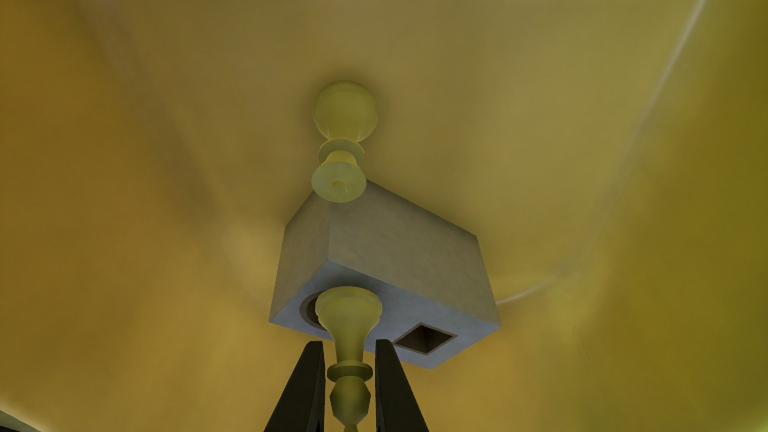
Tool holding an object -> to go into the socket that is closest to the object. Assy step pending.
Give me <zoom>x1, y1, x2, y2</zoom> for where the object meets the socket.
<zoom>210, 182, 460, 432</zoom>
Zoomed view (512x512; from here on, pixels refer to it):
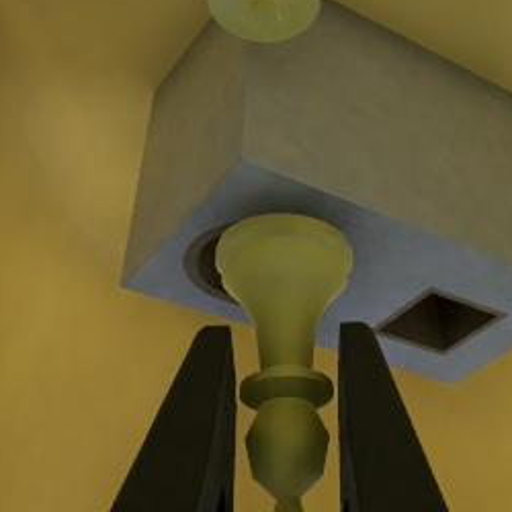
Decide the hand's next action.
Move the object 2 mm left and 8 mm farther from the camera. Then slide it straight in.
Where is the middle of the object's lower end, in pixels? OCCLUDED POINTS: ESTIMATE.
[284, 250]
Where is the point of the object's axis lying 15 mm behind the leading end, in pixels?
[282, 367]
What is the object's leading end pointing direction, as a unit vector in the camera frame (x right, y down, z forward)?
[-0.05, -0.71, 0.71]
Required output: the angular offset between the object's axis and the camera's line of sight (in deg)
57.3
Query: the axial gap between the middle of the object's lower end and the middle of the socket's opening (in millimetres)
3
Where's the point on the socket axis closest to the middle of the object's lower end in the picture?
[267, 285]
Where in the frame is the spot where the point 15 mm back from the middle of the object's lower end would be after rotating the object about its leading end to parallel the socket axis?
[282, 366]
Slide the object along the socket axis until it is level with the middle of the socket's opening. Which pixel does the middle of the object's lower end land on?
[285, 231]
